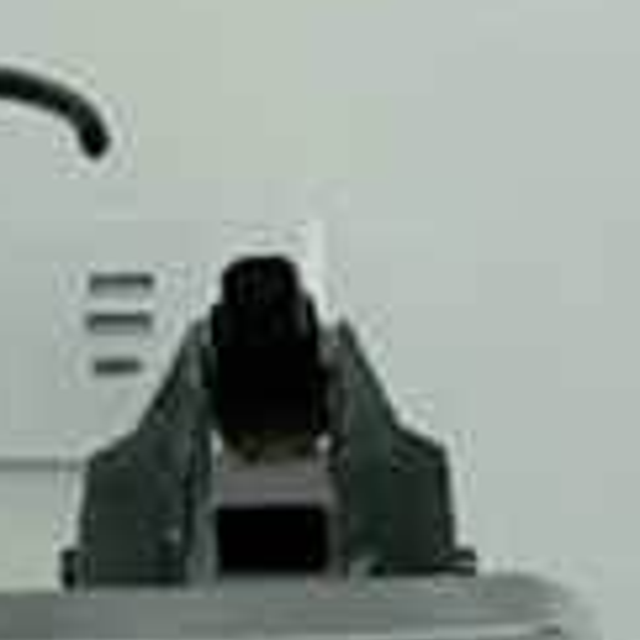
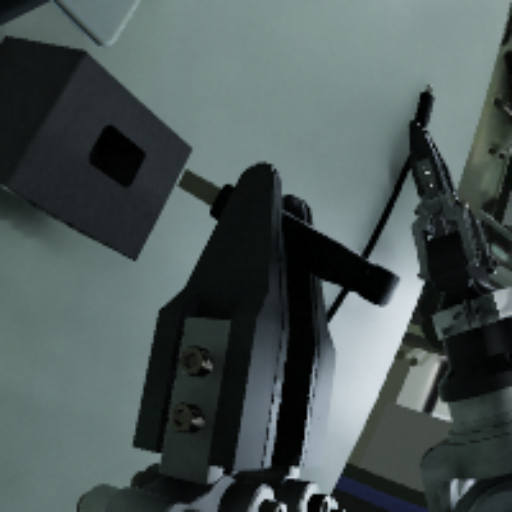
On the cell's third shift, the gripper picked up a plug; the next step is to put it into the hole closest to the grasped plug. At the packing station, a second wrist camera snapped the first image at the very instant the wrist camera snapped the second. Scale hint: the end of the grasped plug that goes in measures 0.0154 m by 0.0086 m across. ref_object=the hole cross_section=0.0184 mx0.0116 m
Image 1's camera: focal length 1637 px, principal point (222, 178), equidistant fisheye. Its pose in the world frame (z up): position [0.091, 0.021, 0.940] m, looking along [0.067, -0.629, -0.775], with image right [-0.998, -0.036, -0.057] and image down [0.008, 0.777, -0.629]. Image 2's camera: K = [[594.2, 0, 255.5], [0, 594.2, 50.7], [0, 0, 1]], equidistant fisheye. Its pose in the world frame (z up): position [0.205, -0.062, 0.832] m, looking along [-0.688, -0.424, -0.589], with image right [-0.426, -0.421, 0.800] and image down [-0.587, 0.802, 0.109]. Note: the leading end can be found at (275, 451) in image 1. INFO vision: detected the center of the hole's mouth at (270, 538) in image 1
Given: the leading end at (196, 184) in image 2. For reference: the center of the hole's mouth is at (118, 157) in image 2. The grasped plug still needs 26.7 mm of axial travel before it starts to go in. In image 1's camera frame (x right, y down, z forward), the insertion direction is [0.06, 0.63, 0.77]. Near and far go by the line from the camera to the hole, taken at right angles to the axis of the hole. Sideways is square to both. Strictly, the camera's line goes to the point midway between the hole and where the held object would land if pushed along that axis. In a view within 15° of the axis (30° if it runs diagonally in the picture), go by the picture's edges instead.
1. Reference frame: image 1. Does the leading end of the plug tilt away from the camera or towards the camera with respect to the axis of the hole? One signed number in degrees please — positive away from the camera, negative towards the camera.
+9
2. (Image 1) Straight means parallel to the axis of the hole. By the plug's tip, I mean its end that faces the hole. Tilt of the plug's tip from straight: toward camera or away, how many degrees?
Away, 9°
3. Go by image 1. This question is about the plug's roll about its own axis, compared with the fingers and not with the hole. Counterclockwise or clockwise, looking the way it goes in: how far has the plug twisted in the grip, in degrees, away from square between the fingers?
counterclockwise, 8 degrees
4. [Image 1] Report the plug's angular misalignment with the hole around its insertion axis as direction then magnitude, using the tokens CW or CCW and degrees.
CCW 8
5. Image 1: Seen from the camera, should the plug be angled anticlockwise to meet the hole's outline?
No
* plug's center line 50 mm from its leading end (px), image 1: (262, 297)
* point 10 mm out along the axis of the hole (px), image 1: (268, 508)
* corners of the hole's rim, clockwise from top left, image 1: (210, 506), (330, 504), (331, 571), (208, 573)
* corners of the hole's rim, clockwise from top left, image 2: (107, 121), (147, 153), (128, 190), (85, 160)
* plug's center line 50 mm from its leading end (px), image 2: (372, 282)
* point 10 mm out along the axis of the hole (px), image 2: (143, 166)
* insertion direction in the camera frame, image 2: [-0.80, -0.11, 0.59]
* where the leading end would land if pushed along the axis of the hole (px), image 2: (122, 159)
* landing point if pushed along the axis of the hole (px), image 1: (280, 537)
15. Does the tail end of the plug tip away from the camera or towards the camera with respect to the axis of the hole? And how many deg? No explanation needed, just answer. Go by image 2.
towards, 2°
